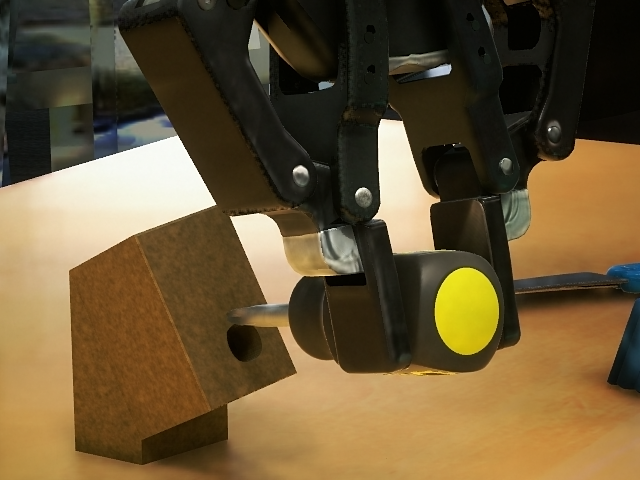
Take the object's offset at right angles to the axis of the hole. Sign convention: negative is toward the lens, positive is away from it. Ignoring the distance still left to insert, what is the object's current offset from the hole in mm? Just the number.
-9
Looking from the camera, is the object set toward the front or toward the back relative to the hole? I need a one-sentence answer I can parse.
It is set toward the front.
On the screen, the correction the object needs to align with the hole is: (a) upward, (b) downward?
(b) downward
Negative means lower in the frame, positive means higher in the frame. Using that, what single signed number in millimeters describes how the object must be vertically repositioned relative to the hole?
-8 mm
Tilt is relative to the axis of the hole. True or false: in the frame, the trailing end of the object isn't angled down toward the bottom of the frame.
False
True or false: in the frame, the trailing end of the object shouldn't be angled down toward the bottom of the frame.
True
